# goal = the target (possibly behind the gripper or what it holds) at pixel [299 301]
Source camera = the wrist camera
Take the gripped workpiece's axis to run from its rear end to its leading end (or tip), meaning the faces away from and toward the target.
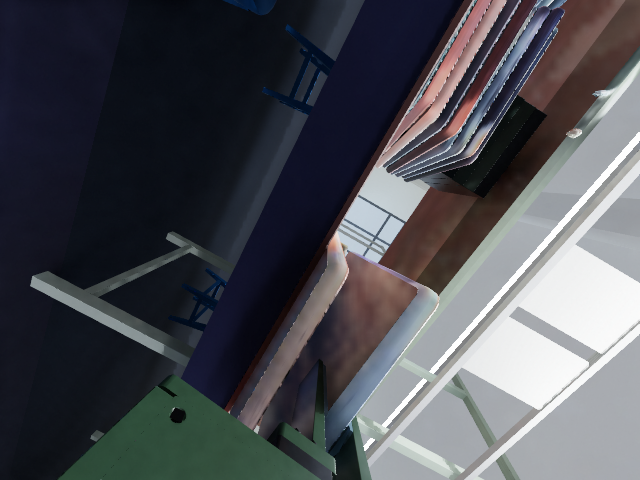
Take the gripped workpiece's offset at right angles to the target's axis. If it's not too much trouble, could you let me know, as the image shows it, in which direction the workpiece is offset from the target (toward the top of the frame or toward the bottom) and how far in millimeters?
Toward the bottom of the frame, 9.5 mm
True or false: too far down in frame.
True
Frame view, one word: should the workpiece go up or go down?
up
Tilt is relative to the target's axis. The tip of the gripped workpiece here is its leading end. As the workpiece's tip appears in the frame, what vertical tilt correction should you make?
Tip tilted down
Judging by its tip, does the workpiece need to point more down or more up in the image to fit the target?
down
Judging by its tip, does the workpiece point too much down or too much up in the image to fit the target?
up
